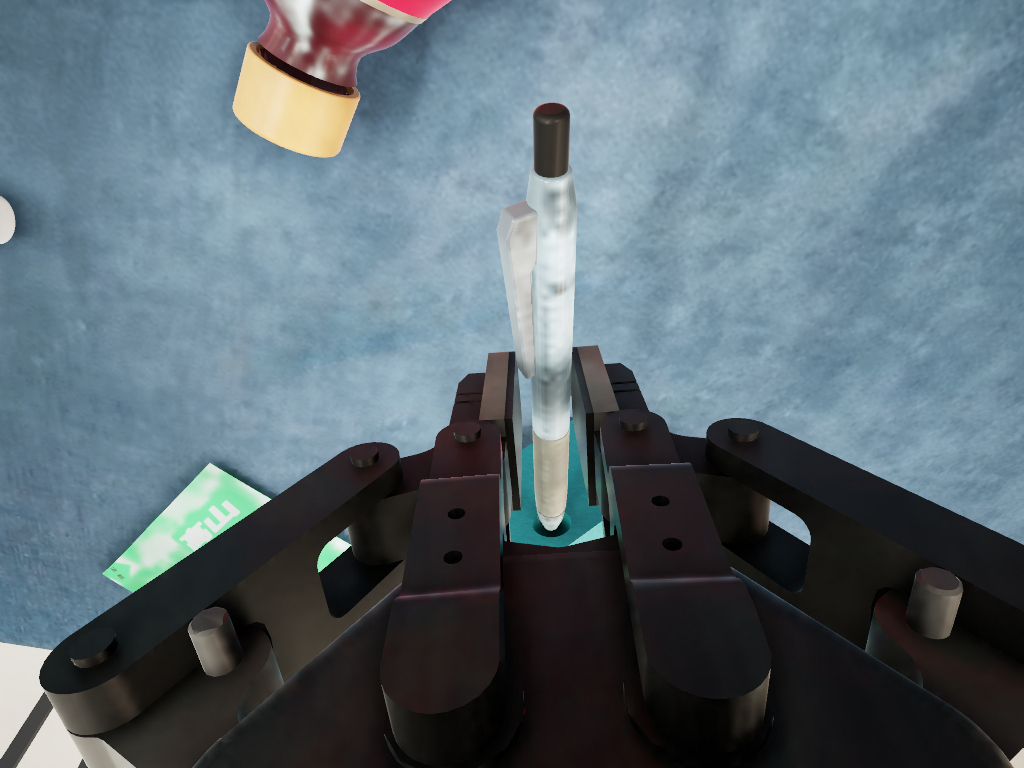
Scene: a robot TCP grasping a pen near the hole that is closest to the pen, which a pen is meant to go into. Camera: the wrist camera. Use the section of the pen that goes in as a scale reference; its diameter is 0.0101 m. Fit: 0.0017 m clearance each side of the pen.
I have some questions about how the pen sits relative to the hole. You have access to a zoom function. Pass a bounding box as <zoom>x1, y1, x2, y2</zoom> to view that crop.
<zoom>460, 420, 620, 580</zoom>
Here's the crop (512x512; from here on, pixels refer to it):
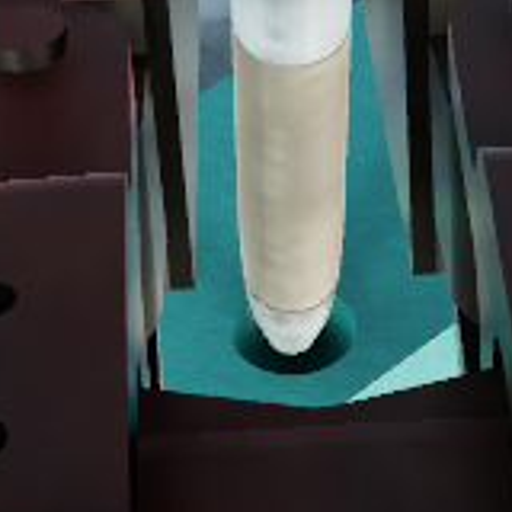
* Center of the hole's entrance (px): [293, 328]
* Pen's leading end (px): [290, 335]
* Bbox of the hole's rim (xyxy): [230, 284, 356, 375]
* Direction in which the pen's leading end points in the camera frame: [0.04, 0.65, 0.76]
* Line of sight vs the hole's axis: 45°
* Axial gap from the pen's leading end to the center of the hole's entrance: 1.8 mm
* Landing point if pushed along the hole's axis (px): [291, 348]
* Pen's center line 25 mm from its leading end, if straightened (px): [278, 152]
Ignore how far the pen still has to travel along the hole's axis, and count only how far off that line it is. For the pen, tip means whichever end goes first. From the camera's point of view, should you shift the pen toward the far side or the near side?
The far side
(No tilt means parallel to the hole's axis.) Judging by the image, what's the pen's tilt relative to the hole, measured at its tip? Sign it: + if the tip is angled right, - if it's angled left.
-2°
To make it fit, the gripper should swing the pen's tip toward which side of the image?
Right
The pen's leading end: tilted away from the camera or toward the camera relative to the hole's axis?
Away
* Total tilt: 17°
